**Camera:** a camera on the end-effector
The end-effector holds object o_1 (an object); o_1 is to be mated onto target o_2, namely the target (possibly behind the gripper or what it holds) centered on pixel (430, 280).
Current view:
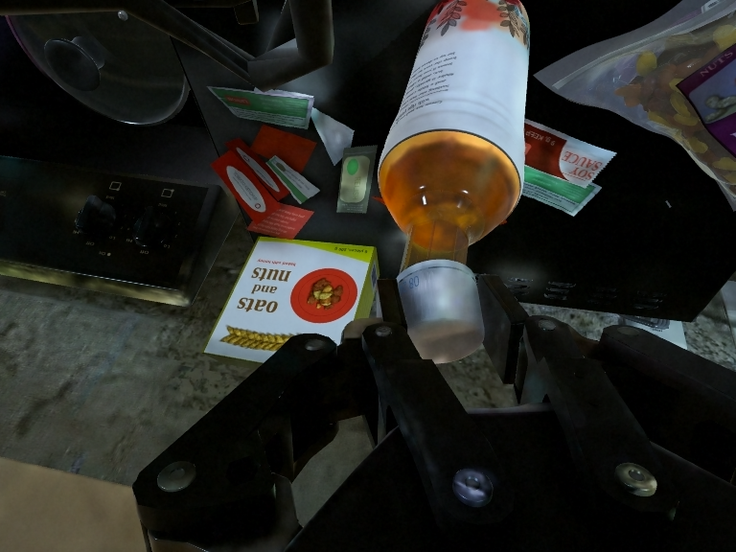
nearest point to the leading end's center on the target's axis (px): (427, 296)
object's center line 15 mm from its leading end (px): (438, 320)
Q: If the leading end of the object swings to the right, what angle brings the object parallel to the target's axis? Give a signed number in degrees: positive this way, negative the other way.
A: 12.4
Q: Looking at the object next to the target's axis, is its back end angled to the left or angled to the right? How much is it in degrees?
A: 12.4° right
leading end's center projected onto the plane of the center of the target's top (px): (436, 270)
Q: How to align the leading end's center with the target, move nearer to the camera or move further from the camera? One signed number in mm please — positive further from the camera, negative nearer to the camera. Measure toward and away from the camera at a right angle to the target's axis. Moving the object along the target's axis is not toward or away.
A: 6.4
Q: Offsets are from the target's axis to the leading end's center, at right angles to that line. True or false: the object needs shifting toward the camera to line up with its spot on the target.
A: False
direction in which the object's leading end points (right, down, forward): [-0.02, -0.77, 0.64]
